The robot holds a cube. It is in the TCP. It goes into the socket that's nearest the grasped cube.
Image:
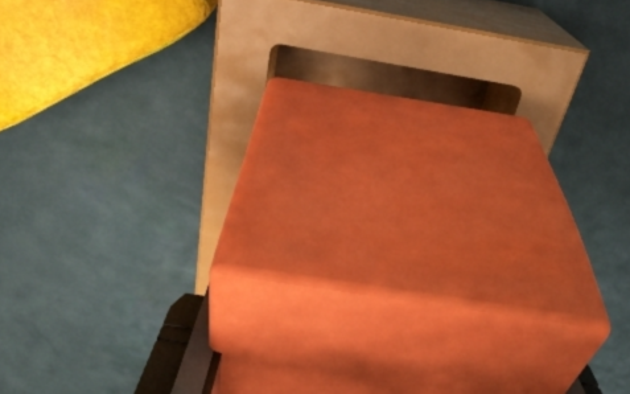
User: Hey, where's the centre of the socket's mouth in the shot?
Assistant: [372, 176]
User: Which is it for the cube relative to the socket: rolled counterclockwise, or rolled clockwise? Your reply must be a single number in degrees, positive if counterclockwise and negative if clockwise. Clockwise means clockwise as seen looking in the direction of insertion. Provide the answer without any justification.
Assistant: 0.9
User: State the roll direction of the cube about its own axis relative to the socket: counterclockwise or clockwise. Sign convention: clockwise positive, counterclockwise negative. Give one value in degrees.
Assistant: -0.9
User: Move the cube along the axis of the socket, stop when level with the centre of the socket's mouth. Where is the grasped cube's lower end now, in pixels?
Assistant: [374, 176]
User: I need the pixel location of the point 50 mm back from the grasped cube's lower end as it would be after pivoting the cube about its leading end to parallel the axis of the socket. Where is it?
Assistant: [384, 308]
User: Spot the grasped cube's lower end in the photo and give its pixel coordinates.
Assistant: [375, 195]
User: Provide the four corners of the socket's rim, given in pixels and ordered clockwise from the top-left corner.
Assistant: [270, 41], [524, 87], [454, 284], [244, 251]
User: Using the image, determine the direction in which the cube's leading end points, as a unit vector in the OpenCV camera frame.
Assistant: [0.06, -0.62, 0.78]
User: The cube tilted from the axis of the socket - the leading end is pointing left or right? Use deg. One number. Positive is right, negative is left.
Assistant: 2.6
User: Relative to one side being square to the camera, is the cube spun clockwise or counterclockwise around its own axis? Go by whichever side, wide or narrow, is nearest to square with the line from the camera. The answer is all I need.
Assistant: Clockwise
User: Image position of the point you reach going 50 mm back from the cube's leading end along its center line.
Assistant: [376, 333]
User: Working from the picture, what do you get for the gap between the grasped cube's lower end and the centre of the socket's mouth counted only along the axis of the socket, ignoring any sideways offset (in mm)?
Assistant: 12.2 mm
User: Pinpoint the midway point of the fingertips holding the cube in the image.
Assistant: [375, 329]
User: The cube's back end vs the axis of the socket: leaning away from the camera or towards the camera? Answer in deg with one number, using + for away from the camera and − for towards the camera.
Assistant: 8.9
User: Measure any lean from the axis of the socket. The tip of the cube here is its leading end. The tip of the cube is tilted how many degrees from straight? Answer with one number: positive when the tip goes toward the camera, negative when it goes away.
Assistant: +8.9°
